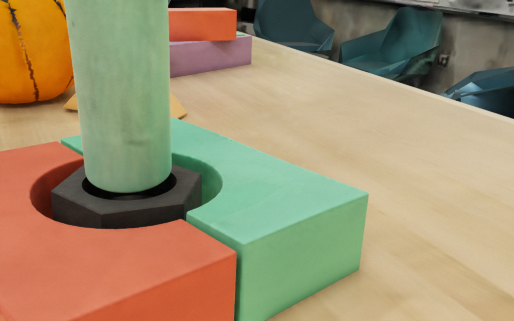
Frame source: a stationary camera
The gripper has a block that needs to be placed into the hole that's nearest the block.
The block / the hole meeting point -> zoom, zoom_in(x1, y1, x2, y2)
zoom_in(0, 0, 280, 280)
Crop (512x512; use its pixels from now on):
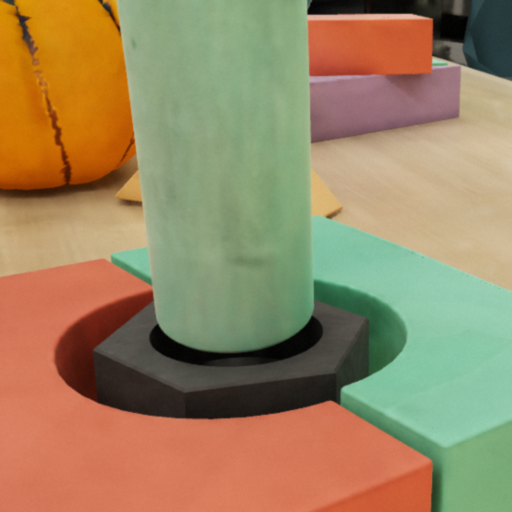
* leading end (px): (236, 311)
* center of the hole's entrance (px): (237, 331)
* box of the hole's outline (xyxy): [149, 302, 323, 366]
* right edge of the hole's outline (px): (323, 327)
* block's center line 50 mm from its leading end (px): (221, 117)
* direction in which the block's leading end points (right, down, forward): [-0.06, 0.85, 0.53]
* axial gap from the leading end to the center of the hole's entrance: 6 mm
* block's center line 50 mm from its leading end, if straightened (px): (227, 104)
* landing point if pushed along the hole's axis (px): (237, 332)
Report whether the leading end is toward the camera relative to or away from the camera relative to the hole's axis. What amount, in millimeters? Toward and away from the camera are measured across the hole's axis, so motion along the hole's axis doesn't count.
toward, 1 mm
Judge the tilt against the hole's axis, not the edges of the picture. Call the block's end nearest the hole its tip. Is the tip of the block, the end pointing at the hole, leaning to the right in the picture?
Yes
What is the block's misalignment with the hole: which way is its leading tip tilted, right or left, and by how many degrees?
Right, 2 degrees
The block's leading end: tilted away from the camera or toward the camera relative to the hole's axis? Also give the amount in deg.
away, 12°
